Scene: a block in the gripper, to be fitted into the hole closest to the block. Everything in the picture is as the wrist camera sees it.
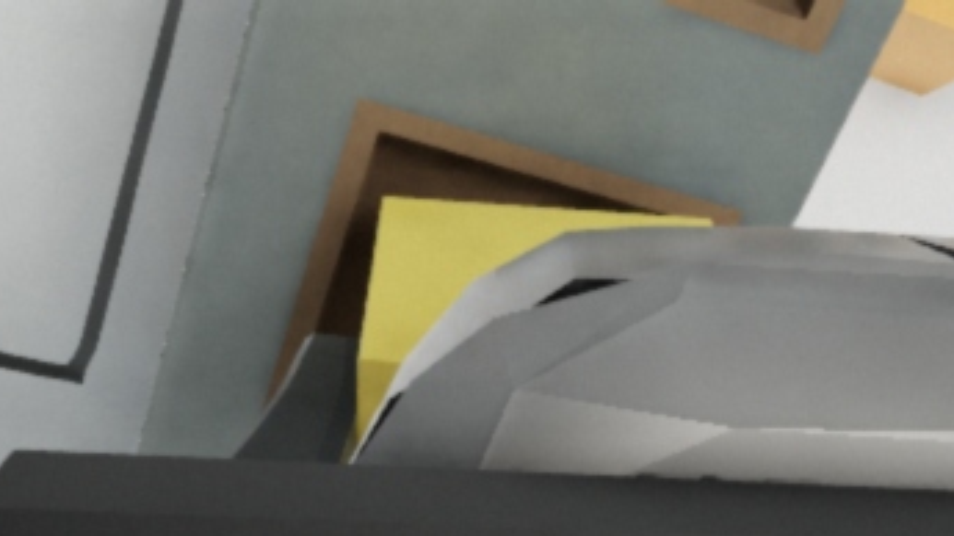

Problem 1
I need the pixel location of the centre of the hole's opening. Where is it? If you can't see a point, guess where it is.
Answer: (494, 317)

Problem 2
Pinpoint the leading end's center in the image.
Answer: (536, 351)

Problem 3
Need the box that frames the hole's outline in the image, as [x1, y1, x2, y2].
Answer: [291, 130, 709, 475]

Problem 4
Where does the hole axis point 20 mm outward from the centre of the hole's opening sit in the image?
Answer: (496, 408)

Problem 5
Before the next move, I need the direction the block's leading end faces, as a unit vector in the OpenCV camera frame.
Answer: [-0.09, -0.51, 0.86]

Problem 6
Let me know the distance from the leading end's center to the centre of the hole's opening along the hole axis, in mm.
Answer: 13.2 mm

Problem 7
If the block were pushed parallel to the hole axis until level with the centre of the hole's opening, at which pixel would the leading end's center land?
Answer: (533, 293)

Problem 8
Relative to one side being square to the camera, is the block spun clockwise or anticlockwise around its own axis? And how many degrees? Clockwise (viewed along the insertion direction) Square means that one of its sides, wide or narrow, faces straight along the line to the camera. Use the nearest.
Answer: Clockwise, 6 degrees

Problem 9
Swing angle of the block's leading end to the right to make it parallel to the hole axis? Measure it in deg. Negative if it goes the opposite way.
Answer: 0

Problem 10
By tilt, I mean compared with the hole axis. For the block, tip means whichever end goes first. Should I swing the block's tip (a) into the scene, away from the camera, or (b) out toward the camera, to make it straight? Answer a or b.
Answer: b

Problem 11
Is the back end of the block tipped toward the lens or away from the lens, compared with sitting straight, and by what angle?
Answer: Toward the lens, 7°

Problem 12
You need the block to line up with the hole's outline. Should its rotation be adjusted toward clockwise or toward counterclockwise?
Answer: It should be adjusted toward clockwise.

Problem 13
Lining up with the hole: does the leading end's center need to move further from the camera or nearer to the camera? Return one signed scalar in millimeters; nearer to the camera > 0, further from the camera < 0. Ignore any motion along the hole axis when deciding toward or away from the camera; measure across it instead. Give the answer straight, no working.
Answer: -3.7
